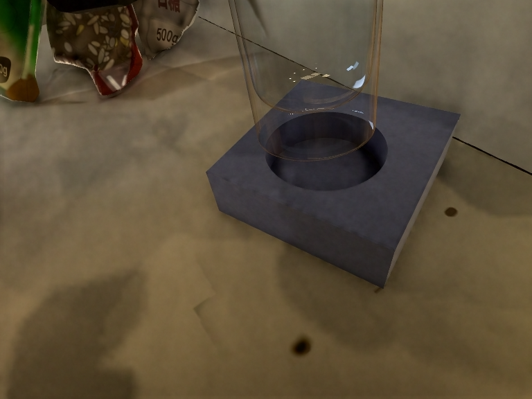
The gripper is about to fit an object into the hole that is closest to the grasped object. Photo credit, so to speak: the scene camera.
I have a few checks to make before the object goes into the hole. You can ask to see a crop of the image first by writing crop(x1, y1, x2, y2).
crop(200, 0, 470, 270)
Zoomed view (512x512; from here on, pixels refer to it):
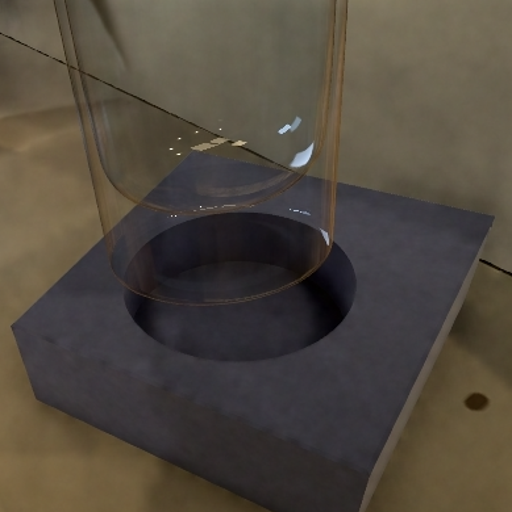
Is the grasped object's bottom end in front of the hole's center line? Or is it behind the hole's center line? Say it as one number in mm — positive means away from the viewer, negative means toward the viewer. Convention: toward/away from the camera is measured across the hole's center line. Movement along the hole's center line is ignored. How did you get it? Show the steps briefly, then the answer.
Leading end at (218, 251), hole at (236, 278)
Gap along the axis ≈ 5.5 mm
Pushed straight in, it lands at (218, 268)
Its miss has a component of 9.7 px away from the viewer
Scale that way ≈ 2.51 px/mm
Offset = 9.7 / 2.51 = 3.9 mm
Final answer: 3.9
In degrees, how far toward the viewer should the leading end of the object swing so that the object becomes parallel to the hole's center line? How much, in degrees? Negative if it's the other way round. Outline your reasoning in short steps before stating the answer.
If it were straight, the object would be seen about 53° from end-on
It's seen about 63° from end-on
Its upper end leans 63 - 53 = 10° away from the viewer, so its leading end points toward the viewer
Final answer: -10
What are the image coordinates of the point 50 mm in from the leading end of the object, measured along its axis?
(201, 30)
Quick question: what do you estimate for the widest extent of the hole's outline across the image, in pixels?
234 px
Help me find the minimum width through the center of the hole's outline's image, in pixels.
149 px
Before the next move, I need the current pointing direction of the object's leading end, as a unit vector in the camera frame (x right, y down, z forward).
[0.16, 0.79, 0.60]
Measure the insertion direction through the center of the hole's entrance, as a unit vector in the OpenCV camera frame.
[0.12, 0.66, 0.74]
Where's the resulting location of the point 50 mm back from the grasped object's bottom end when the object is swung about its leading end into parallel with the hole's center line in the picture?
(215, 42)
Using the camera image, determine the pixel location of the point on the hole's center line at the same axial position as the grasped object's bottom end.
(236, 260)
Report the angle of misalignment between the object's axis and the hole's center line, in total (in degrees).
11°
